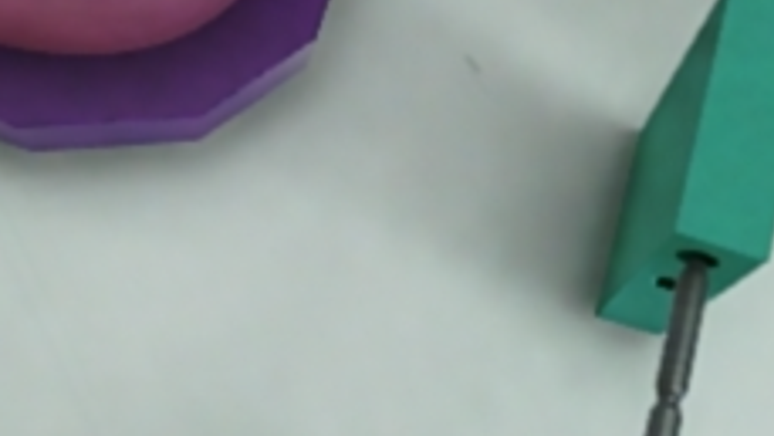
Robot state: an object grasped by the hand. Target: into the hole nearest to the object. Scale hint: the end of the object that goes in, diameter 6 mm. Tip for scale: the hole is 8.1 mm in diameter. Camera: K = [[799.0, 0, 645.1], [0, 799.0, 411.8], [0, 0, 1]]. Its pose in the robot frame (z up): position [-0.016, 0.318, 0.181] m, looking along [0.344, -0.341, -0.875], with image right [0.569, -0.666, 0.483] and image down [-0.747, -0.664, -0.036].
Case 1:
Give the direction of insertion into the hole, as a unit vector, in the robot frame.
[0.90, 0.44, 0.00]
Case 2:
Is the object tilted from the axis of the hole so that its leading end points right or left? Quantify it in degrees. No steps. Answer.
1° left
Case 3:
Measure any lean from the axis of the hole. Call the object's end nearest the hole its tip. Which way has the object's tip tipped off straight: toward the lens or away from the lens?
Away from the lens, by 7°.
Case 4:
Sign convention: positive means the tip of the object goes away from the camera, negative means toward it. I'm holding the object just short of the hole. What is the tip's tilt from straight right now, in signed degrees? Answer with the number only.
7
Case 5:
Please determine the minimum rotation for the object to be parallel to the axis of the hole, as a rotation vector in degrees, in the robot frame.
[3, -6, 3]
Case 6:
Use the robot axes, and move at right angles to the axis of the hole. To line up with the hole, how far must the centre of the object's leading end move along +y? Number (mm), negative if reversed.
0
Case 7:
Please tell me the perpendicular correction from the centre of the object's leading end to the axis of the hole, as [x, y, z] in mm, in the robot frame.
[0.1, -0.3, -0.7]
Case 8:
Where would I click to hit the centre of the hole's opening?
[697, 259]
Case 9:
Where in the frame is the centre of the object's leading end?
[697, 262]
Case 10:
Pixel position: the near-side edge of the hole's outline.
[699, 251]
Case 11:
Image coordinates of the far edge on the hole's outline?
[695, 266]
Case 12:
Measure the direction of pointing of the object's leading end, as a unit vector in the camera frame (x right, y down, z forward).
[0.20, -0.94, 0.28]
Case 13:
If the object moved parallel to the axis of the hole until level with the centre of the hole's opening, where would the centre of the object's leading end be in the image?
[698, 257]
